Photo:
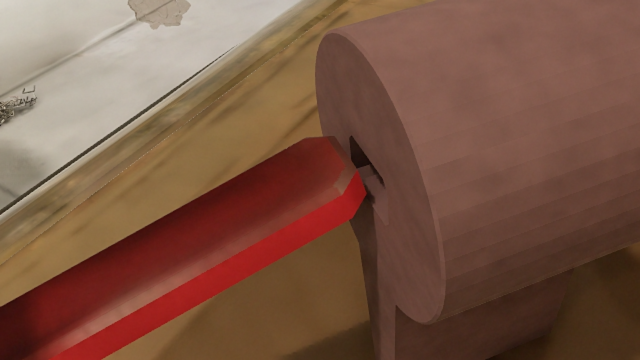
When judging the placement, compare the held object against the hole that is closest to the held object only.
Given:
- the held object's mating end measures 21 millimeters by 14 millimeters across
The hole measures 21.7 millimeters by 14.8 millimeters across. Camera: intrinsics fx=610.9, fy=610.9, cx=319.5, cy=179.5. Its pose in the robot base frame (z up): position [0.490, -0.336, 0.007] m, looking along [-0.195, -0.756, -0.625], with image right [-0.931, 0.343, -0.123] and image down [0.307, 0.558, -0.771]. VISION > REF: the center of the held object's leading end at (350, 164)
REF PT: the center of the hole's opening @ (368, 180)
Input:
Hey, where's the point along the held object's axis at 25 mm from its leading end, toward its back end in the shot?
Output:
(259, 214)
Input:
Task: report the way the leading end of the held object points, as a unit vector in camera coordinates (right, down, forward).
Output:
[0.88, -0.48, 0.04]
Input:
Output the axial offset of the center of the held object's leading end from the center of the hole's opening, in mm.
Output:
2
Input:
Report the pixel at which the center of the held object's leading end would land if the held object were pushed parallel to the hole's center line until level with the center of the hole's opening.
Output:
(359, 162)
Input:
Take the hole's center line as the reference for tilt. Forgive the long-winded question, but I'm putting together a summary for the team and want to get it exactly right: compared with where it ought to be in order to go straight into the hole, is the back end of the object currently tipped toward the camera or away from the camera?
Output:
Away
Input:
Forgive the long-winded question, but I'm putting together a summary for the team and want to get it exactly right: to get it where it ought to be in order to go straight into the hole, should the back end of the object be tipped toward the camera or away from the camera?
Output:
Toward
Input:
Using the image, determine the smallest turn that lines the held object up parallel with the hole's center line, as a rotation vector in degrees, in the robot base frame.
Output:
[0, -14, 0]
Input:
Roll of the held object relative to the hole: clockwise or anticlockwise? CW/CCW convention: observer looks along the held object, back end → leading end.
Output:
Clockwise
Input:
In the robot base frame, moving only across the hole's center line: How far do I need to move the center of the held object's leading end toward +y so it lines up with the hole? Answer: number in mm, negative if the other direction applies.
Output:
5
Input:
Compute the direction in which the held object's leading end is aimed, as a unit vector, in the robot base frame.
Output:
[-0.97, 0.00, 0.24]
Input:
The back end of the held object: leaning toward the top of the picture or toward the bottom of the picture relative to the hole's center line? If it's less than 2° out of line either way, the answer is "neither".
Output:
Down
